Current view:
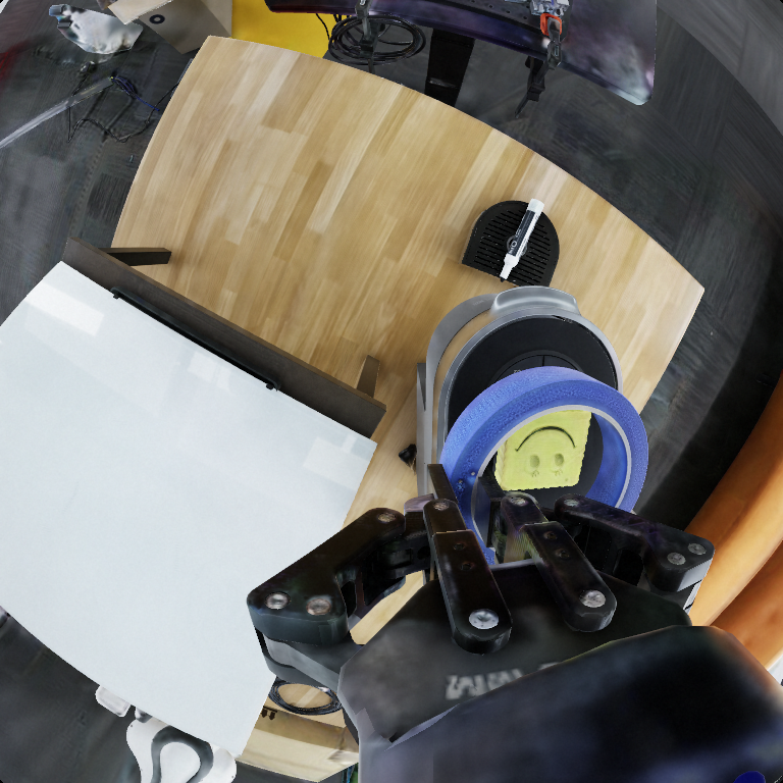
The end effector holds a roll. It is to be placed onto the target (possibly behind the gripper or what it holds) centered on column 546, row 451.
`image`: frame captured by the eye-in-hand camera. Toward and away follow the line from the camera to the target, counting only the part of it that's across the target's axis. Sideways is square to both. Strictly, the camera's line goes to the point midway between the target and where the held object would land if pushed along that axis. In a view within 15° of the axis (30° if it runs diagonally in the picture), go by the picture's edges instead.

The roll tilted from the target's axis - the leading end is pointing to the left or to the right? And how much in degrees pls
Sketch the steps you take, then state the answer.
Leading end at [538, 467]
20 mm back along its center line: [553, 486]
If it were straight, that would be at [551, 488]
The difference has a component of 2.9 px to the right
At about 2.18 px/mm, that's 2.9 / 2.18 = 1.3 mm
Its back end leans asin(1.3 / 20) = 4° that way, so its leading end points to the left
Final answer: 4° left
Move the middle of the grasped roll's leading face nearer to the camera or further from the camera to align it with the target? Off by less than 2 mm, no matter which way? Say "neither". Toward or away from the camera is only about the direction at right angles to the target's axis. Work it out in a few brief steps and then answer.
Leading end at [538, 467], target at [546, 451]
Gap along the axis ≈ 22.1 mm
Pushed straight on, it lands at [525, 447]
Its miss has a component of 15.5 px nearer to the camera
Scale that way ≈ 1.47 px/mm
Offset = 15.5 / 1.47 = 10.5 mm
Final answer: further
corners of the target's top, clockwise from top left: [507, 411], [593, 408], [577, 486], [498, 492]
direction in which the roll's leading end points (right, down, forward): [-0.02, -0.27, 0.96]
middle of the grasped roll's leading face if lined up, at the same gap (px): [560, 471]
